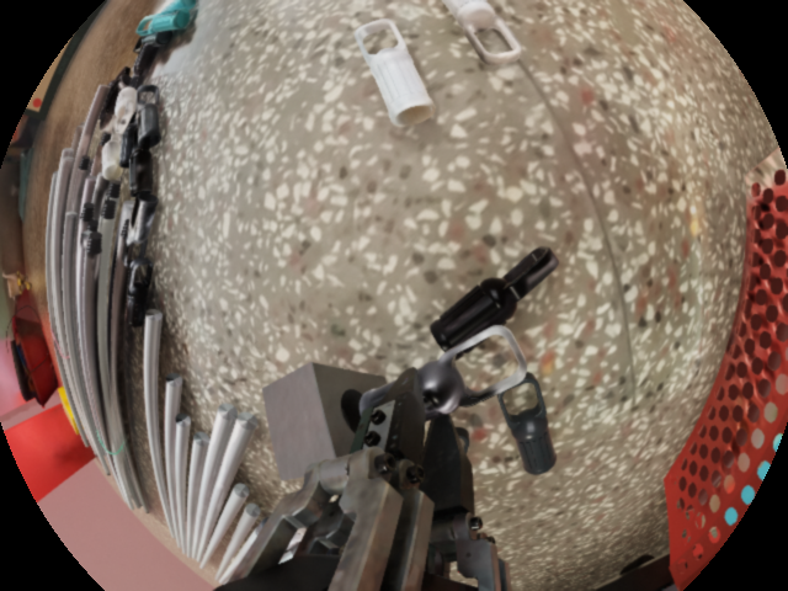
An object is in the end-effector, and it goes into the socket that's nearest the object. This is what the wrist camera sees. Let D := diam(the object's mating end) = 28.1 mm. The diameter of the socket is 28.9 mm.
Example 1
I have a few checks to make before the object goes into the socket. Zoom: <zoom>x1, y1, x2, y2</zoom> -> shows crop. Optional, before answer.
<zoom>280, 290, 540, 550</zoom>
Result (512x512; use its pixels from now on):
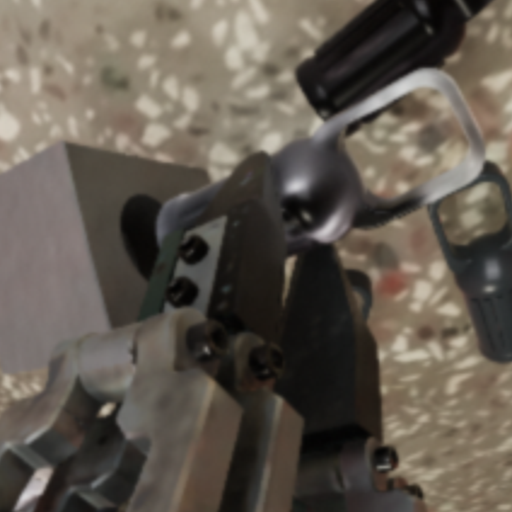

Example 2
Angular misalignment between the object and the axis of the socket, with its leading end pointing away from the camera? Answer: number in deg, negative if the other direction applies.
4.1

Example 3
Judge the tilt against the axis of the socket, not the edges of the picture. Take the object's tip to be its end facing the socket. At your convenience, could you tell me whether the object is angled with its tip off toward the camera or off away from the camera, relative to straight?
Away

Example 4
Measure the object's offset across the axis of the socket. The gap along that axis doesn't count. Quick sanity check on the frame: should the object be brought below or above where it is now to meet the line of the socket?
Above

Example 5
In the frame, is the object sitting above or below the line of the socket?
Below

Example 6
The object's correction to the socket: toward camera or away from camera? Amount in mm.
Toward camera, 1.9 mm.

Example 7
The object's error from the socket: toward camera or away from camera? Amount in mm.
Away from camera, 1.9 mm.
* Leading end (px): [189, 245]
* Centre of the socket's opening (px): [155, 240]
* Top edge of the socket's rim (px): [135, 193]
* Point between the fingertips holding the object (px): [287, 196]
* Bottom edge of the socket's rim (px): [175, 287]
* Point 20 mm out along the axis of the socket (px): [213, 216]

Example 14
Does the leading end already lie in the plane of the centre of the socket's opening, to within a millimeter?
No
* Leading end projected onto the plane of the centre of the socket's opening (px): [165, 254]
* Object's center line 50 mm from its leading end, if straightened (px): [354, 173]
